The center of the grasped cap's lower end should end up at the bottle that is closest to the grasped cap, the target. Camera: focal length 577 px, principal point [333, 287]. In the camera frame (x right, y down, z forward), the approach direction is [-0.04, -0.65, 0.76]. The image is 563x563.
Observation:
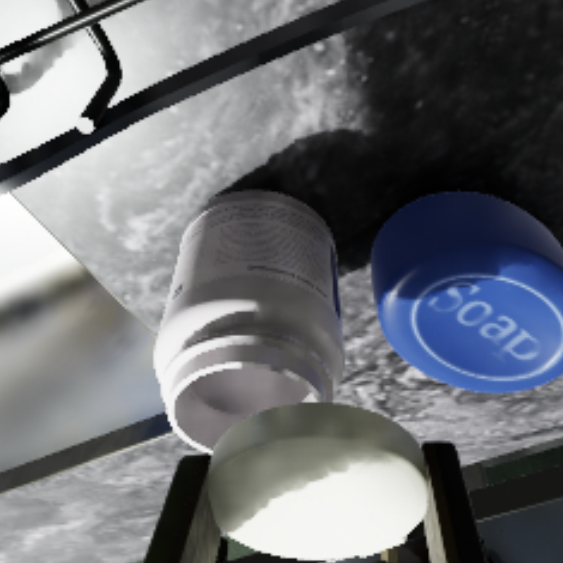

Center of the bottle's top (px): [247, 415]
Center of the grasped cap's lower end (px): [317, 471]
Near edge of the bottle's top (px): [245, 362]
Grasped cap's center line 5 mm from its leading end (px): [317, 493]
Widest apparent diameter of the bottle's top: 159 px
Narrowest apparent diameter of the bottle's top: 97 px
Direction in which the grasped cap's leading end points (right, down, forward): [-0.01, -0.62, 0.78]
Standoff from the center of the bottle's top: 2.00 cm
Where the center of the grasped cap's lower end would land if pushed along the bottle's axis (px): [315, 393]
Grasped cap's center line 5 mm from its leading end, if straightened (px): [318, 494]
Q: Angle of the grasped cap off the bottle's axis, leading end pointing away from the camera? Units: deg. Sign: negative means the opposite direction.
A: +2.1
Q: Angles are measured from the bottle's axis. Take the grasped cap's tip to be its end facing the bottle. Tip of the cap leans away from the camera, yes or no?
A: Yes
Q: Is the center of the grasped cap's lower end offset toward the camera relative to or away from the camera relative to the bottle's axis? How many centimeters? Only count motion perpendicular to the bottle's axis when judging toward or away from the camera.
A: 0.87 cm toward
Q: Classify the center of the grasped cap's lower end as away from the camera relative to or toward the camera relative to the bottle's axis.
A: Toward
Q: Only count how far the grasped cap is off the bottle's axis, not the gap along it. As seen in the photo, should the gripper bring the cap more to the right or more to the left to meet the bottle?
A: It should bring it more to the left.
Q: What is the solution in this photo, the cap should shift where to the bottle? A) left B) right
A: A
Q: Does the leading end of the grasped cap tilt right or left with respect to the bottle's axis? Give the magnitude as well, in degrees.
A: 2.2 deg right
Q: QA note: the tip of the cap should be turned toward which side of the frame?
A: Left
